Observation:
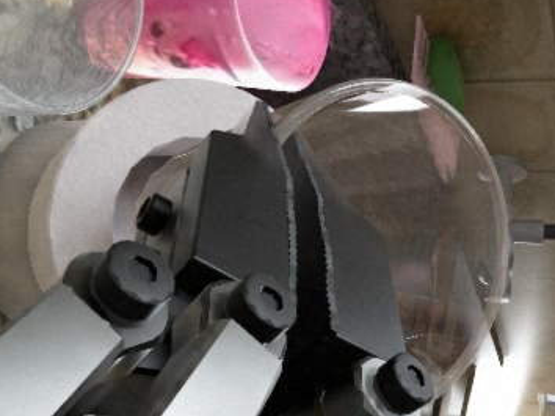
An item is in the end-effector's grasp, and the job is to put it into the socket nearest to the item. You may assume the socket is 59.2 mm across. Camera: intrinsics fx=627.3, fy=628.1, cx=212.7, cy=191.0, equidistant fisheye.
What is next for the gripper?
Tilt the item's back end 6 degrees toward the top of the picture, pivoting on its leading end. Move the item 0.7 mm toward the top of the picture. Then push it straight in.
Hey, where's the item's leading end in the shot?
(207, 228)
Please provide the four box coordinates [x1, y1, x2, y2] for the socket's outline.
[111, 137, 282, 318]
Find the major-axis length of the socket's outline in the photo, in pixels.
182 px
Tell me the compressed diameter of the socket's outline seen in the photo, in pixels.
169 px
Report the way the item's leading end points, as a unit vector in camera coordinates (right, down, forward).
[-0.38, 0.00, 0.93]
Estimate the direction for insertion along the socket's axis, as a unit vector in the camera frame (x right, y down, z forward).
[-0.38, 0.10, 0.92]
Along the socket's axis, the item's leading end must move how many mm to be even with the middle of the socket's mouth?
4.4 mm
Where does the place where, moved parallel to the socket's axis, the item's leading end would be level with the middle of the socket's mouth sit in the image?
(201, 229)
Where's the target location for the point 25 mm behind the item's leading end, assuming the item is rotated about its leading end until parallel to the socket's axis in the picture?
(240, 224)
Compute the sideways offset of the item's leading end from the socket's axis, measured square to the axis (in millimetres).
0.7 mm
